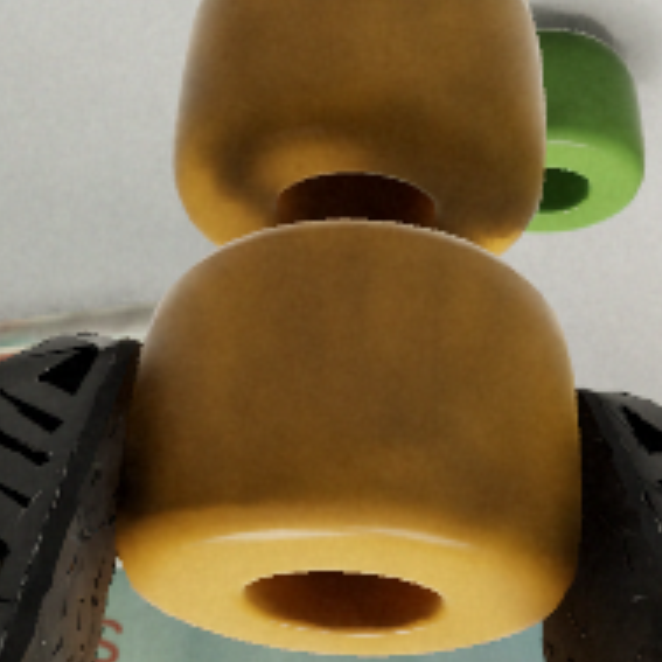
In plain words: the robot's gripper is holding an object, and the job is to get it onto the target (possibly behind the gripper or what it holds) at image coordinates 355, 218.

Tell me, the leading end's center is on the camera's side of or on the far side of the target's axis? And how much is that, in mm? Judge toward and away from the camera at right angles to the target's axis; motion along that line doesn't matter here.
camera's side, 2.2 mm

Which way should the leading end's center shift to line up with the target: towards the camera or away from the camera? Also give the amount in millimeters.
away, 2.2 mm

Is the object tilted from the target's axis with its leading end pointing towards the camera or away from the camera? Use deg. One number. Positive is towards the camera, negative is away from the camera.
-8

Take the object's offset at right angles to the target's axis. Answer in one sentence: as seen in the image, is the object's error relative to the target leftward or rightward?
Its error is rightward.
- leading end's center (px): [358, 329]
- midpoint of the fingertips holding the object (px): [349, 396]
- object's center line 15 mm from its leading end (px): [346, 540]
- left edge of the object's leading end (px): [161, 318]
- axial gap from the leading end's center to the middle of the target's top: 9.8 mm
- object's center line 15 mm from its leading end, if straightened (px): [346, 550]
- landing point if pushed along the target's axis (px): [365, 203]
